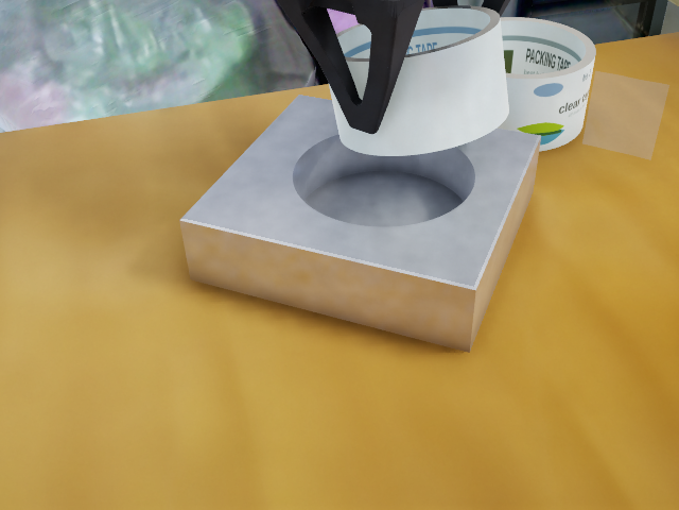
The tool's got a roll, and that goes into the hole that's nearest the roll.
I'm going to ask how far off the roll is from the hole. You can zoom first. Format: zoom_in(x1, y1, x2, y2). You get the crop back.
zoom_in(200, 0, 600, 400)
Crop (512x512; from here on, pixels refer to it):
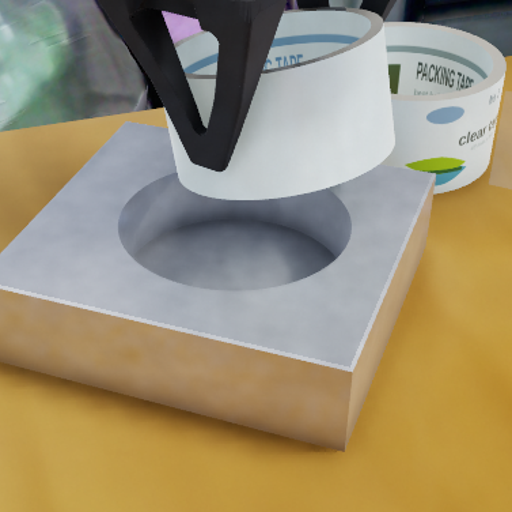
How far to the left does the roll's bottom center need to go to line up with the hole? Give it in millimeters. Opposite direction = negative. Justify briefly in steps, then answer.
Bottom at (284, 154), hole at (234, 221)
Gap along the axis ≈ 14.6 mm
Pushed straight in, it lands at (283, 186)
Its miss has a component of 48.3 px to the right
Scale that way ≈ 2.56 px/mm
Offset = 48.3 / 2.56 = 18.9 mm
Final answer: 18.9
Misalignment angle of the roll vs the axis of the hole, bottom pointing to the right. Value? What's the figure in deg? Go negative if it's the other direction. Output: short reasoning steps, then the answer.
Bottom at (284, 154)
30 mm back along its center line: (273, 80)
If it were straight, that would be at (287, 83)
The difference has a component of 14.2 px to the left
At about 2.67 px/mm, that's 14.2 / 2.67 = 5.3 mm
Its back end leans asin(5.3 / 30) = 10° that way, so its bottom points to the right
Final answer: 10
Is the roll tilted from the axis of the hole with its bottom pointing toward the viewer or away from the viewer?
Toward
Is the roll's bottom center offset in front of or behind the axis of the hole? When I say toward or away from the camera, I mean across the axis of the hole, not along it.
Behind
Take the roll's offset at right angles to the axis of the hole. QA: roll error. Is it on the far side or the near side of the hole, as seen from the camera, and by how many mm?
Far side, 26.2 mm
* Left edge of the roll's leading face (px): (178, 171)
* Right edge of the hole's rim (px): (351, 223)
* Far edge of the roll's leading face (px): (286, 119)
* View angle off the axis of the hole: 57 deg
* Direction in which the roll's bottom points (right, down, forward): [0.19, 0.86, 0.48]
